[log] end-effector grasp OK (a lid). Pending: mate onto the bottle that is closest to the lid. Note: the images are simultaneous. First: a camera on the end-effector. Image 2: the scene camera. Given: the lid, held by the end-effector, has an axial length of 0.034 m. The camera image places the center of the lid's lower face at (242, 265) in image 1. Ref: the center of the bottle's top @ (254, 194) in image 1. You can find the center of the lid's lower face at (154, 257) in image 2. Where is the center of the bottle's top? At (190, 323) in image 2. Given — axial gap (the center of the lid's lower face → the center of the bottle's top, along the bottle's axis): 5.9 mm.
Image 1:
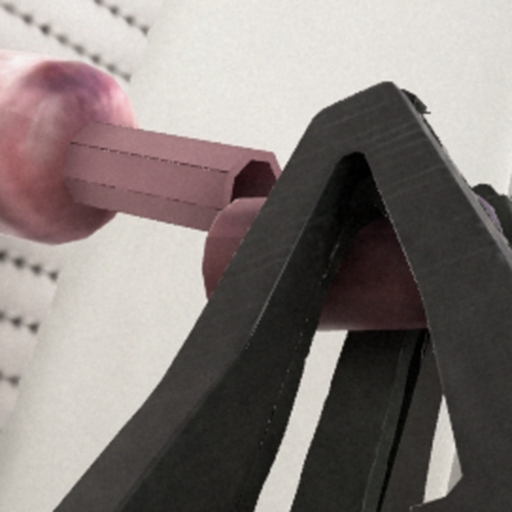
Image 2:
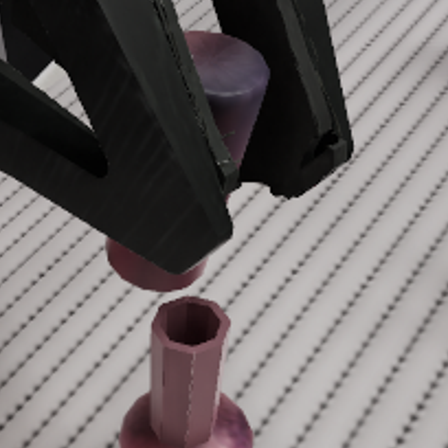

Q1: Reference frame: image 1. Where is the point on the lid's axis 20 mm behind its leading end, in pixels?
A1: (375, 261)

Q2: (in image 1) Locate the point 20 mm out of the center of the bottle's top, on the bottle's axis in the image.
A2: (378, 219)

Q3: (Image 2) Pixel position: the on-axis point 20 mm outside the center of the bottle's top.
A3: (197, 225)

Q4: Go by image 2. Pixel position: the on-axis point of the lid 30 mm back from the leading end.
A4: (201, 87)

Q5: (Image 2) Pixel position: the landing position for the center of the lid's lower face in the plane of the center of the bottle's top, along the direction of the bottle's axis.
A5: (154, 282)

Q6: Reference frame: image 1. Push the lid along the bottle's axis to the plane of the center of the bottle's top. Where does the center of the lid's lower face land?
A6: (207, 256)

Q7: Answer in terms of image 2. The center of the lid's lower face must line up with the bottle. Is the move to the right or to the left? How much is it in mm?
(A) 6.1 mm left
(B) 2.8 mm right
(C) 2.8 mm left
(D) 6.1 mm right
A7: D

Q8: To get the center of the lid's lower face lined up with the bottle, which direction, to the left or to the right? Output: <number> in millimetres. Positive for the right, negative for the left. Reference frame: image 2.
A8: 6.1

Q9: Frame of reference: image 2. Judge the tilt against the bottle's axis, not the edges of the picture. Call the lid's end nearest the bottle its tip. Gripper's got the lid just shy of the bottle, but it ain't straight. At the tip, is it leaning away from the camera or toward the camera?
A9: Away

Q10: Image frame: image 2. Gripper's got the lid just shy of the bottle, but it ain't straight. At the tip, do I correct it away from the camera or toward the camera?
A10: Toward

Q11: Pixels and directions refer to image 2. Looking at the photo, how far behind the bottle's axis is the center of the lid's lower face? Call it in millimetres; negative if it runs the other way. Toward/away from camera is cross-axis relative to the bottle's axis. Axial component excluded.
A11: 9.0
